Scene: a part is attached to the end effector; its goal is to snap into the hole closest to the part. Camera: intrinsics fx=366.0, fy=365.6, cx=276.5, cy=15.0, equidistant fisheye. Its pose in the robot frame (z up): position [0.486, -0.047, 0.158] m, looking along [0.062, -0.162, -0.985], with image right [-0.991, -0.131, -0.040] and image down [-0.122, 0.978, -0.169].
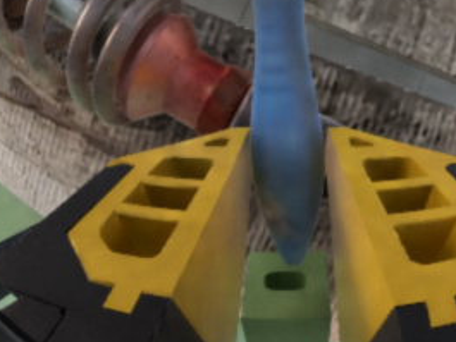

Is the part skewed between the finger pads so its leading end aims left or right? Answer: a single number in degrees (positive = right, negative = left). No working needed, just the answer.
2

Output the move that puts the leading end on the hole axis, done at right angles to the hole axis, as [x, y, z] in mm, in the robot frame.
[2.7, 0.9, 1.3]

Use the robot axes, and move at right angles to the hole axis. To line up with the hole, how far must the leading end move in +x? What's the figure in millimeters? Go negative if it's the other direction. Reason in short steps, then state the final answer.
Move right ≈ -2.8 mm, along [-0.99, -0.17, -0.03]
Move away from the camera ≈ -1.3 mm, along [0.09, -0.35, -0.93]
x: -2.8 × -0.99 + -1.3 × 0.09 = 2.7 mm
So: 2.7

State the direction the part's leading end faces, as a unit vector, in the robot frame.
[-0.17, 0.94, -0.30]

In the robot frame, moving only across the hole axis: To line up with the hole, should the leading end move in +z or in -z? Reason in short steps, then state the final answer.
Move right ≈ -2.8 mm, along [-0.99, -0.17, -0.03]
Move away from the camera ≈ -1.3 mm, along [0.09, -0.35, -0.93]
z: -2.8 × -0.03 + -1.3 × -0.93 = 1.3 mm
So: +z

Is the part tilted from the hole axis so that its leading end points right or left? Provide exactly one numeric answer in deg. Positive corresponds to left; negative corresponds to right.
-1

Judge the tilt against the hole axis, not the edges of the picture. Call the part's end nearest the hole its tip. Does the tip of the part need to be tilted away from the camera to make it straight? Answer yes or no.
yes

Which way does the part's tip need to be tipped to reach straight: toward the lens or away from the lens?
Away from the lens, by 4°.

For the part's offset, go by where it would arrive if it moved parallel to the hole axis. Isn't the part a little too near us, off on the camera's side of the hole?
No

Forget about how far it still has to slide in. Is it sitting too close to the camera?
No

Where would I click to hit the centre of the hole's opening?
(285, 280)

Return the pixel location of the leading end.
(293, 264)

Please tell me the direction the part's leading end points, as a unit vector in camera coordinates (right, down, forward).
[0.06, 0.99, 0.13]

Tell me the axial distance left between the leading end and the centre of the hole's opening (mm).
7.5 mm

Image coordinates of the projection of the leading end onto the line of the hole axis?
(284, 267)

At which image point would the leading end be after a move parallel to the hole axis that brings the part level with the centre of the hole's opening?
(293, 277)

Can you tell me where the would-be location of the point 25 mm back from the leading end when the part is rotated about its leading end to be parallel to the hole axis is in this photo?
(292, 208)
